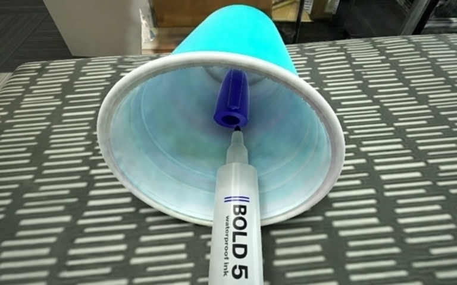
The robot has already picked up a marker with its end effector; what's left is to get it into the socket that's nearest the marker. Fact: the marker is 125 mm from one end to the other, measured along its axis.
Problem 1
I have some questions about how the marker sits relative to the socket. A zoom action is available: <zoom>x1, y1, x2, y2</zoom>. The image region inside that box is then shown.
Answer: <zoom>180, 70, 280, 170</zoom>
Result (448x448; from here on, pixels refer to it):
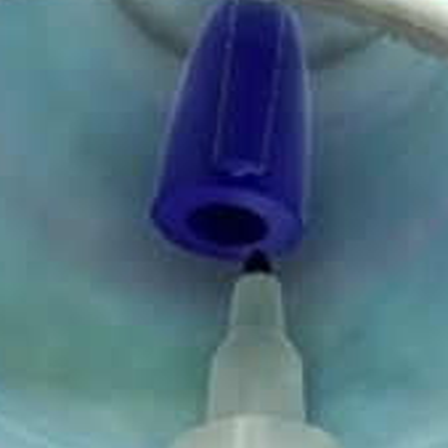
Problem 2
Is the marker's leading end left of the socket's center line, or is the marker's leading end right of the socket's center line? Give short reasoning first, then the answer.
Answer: Leading end at [257, 249], socket at [227, 224]
Gap along the axis ≈ 7.4 mm
Pushed straight in, it lands at [261, 211]
Its miss has a component of 32.6 px right
Scale that way ≈ 6.9 px/mm
Offset = 32.6 / 6.9 = 4.7 mm
Final answer: Right
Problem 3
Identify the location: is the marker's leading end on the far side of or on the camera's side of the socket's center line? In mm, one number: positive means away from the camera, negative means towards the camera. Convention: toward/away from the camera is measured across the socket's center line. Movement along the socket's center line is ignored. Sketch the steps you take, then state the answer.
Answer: Leading end at [257, 249], socket at [227, 224]
Gap along the axis ≈ 7.4 mm
Pushed straight in, it lands at [261, 211]
Its miss has a component of 17.1 px towards the camera
Scale that way ≈ 4.73 px/mm
Offset = 17.1 / 4.73 = 3.6 mm
Final answer: -3.6
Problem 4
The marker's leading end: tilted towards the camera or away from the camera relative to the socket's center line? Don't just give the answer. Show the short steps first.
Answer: Leading end at [257, 249]
30 mm back along its center line: [256, 406]
If it were straight, that would be at [238, 431]
The difference has a component of 24.0 px towards the camera
At about 4.49 px/mm, that's 24.0 / 4.49 = 5.3 mm
Its rear end leans asin(5.3 / 30) = 10° that way, so its leading end points away from the camera
Final answer: Away
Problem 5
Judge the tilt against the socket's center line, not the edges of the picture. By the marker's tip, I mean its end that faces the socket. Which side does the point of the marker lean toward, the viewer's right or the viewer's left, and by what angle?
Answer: The viewer's left, 3°
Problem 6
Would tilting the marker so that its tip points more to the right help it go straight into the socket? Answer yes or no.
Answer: yes
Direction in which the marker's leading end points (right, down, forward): [0.03, -0.67, 0.74]
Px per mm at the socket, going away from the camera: 4.7
